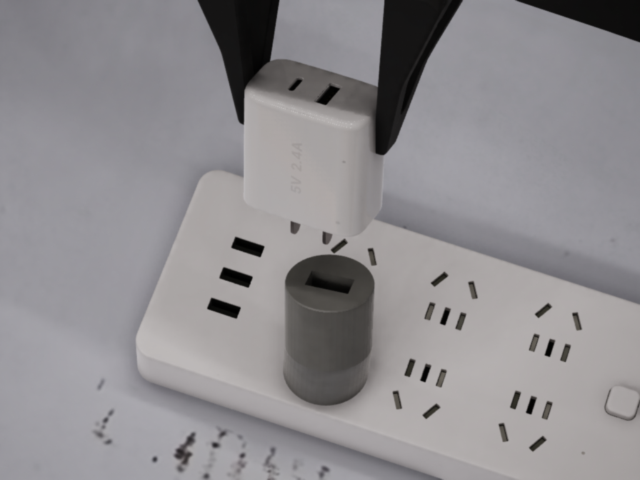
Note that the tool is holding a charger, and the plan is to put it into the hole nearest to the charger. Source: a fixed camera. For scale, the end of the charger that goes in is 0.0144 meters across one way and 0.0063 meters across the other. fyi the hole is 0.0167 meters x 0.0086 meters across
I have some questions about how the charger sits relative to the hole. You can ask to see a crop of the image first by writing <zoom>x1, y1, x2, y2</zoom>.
<zoom>220, 130, 440, 350</zoom>
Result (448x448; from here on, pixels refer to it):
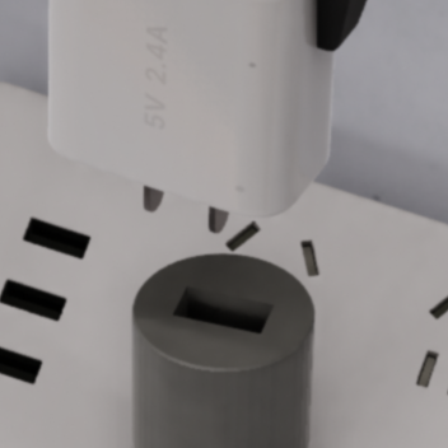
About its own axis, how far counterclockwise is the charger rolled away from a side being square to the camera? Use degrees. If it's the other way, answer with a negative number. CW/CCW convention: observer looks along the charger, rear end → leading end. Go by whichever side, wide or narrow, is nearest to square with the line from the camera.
-25
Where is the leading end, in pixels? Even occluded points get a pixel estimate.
[186, 219]
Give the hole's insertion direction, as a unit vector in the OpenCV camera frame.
[-0.01, 0.78, 0.62]
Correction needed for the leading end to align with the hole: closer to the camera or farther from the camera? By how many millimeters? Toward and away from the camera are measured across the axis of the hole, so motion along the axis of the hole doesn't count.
7.8 mm closer
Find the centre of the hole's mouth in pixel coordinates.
[223, 310]
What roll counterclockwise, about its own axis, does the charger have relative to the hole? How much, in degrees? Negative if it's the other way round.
-9
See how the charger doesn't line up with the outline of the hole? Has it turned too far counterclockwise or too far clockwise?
clockwise
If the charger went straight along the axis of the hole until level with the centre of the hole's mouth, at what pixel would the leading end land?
[185, 282]
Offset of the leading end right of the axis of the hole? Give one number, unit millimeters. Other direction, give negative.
-7.0
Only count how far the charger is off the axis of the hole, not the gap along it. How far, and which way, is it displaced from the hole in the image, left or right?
7.0 mm left
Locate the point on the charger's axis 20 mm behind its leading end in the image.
[188, 131]
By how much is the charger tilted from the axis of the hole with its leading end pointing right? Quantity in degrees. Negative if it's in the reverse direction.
-1
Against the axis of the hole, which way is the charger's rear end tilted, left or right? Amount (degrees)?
1° right
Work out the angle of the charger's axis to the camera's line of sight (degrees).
51
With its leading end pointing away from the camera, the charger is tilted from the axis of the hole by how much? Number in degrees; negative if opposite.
0
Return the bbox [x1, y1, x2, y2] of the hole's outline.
[172, 286, 274, 333]
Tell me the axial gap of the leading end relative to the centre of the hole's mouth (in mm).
14.7
